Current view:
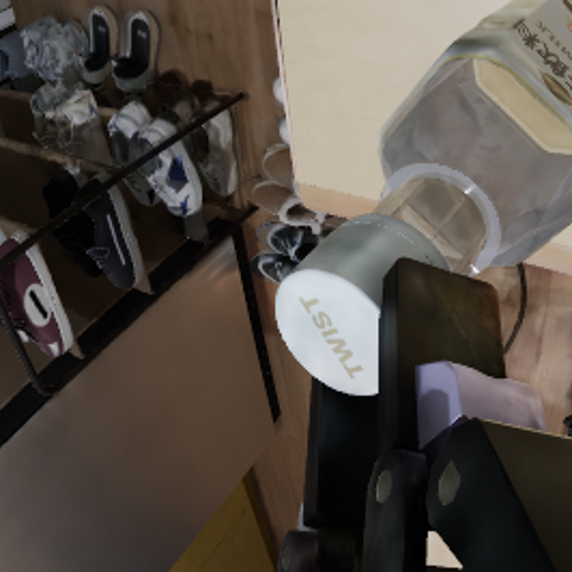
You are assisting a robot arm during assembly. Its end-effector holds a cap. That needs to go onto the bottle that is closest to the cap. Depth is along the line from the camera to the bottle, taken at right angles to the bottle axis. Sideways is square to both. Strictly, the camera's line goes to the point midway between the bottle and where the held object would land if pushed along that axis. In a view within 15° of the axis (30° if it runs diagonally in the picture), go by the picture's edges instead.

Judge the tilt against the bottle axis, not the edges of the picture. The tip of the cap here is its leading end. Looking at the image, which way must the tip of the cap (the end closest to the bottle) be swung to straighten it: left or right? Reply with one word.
left

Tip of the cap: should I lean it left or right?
Left.

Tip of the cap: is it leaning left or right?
Right.

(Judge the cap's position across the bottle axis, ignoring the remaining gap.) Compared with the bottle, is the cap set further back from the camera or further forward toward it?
Further forward

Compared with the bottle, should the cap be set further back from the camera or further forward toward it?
Further back
